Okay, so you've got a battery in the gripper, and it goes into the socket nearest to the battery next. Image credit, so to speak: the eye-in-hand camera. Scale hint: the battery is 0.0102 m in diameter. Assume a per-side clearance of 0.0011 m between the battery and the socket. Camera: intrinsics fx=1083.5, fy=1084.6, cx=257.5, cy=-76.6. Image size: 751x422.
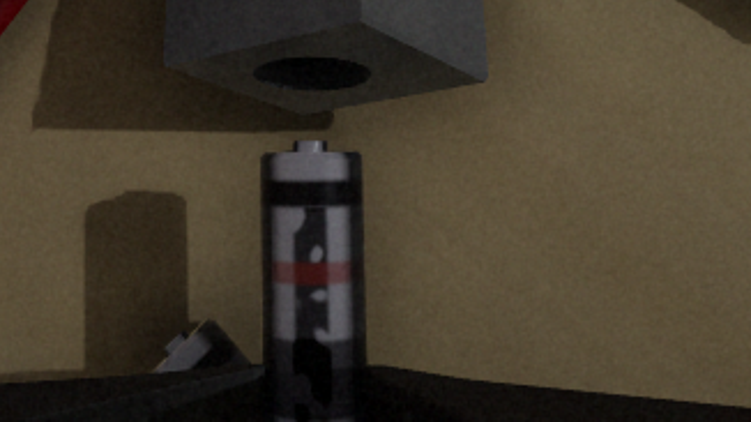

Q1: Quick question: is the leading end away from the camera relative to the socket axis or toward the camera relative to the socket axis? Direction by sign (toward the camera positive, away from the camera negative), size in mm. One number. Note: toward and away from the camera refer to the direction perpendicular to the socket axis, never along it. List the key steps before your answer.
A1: Leading end at (310, 141), socket at (311, 74)
Gap along the axis ≈ 7.9 mm
Pushed straight in, it lands at (310, 65)
Its miss has a component of 9.5 px toward the camera
Scale that way ≈ 2.8 px/mm
Offset = 9.5 / 2.8 = 3.4 mm
Answer: 3.4

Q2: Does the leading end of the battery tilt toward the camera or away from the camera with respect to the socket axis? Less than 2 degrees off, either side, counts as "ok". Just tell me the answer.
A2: Toward

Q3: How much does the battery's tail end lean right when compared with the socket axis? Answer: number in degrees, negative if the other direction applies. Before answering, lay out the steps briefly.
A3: Leading end at (310, 141)
20 mm back along its center line: (314, 351)
If it were straight, that would be at (310, 356)
The difference has a component of 3.7 px right
At about 10.57 px/mm, that's 3.7 / 10.57 = 0.4 mm
Its tail end leans asin(0.4 / 20) = 1° that way, so its leading end points left
Answer: 1
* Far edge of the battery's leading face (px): (310, 139)
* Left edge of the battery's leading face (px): (259, 141)
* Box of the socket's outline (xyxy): [253, 57, 370, 90]
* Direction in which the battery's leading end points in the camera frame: [-0.01, -0.99, 0.16]
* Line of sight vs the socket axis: 73 degrees
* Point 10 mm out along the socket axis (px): (312, 169)
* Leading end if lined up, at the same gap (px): (312, 148)
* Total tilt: 15 degrees
